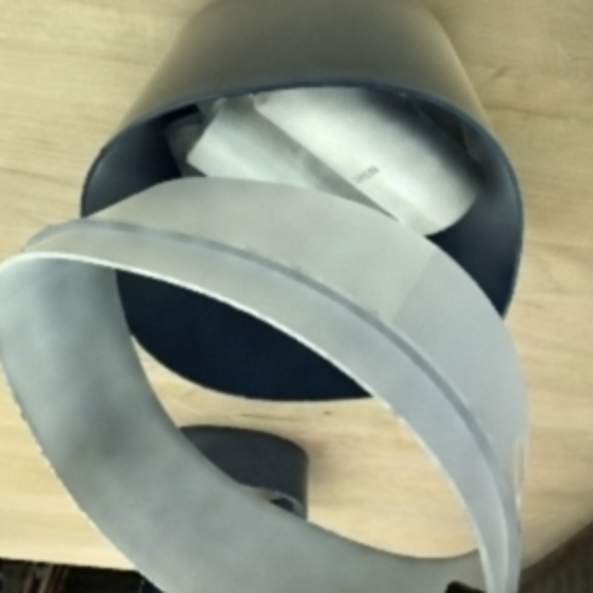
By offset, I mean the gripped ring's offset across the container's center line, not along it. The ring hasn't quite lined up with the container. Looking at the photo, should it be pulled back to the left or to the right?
It should be pulled back to the right.
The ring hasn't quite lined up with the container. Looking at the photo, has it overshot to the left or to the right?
It has overshot to the left.
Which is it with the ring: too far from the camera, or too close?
Too far from the camera, 8.5 mm.
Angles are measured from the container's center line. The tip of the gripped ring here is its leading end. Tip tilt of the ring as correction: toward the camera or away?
As correction, the tip should be tilted 7.0° toward the camera.
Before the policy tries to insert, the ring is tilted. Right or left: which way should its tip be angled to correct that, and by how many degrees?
Left, 26.9 degrees
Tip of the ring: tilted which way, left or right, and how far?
26.9° to the right
